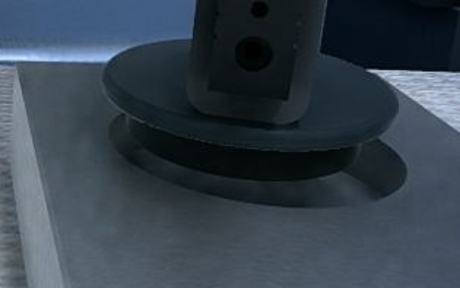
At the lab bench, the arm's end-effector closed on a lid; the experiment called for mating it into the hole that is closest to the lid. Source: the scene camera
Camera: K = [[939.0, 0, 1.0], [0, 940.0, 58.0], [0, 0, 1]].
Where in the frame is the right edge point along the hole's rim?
(406, 167)
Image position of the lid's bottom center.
(239, 133)
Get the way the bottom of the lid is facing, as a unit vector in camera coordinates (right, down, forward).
[-0.03, 0.95, 0.30]
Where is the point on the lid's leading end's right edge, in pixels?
(359, 149)
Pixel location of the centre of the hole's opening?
(252, 144)
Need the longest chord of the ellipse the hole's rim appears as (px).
302 px
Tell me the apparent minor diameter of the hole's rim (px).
101 px
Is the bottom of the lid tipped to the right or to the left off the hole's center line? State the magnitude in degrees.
Right, 1 deg
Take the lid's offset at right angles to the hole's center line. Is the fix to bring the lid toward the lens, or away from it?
Away from the lens, 2 mm.
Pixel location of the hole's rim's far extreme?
(257, 101)
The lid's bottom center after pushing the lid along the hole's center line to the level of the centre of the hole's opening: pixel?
(238, 146)
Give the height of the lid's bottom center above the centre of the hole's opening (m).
0.003 m
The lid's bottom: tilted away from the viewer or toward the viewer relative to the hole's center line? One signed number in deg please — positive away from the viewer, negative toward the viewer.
1
